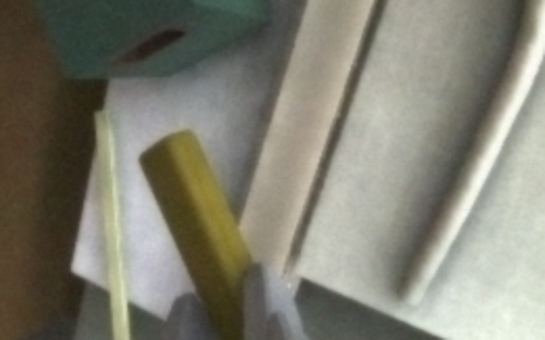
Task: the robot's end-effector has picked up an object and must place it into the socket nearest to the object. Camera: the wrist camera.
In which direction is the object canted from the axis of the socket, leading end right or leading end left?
Left
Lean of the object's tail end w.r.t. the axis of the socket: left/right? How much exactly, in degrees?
2 degrees right
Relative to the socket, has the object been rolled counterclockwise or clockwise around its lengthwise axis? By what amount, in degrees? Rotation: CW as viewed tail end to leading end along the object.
20 degrees counterclockwise
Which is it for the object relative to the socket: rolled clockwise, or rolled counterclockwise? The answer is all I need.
Counterclockwise
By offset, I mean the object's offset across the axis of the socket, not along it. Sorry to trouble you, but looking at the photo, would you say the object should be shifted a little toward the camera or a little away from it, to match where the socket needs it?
away
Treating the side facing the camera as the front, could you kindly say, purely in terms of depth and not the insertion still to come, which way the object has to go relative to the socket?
Toward the back
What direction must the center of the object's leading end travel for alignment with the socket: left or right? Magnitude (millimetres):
7.2 mm right
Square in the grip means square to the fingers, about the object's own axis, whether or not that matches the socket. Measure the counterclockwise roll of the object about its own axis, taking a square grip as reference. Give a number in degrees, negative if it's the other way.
23
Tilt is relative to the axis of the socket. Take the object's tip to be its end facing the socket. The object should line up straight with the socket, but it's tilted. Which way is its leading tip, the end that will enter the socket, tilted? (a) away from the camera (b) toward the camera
a
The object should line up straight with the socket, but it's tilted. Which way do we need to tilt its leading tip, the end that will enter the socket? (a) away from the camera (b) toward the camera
b
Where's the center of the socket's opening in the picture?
(150, 47)
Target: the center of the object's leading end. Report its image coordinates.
(163, 141)
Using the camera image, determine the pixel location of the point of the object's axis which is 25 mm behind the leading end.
(197, 216)
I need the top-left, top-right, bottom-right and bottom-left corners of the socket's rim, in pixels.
(109, 62), (166, 29), (190, 32), (135, 63)
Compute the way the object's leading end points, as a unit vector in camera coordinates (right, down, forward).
[-0.41, -0.91, 0.07]
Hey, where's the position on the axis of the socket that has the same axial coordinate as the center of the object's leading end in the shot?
(185, 134)
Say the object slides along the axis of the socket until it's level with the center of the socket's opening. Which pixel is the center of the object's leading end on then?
(125, 48)
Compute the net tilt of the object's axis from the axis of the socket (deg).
5
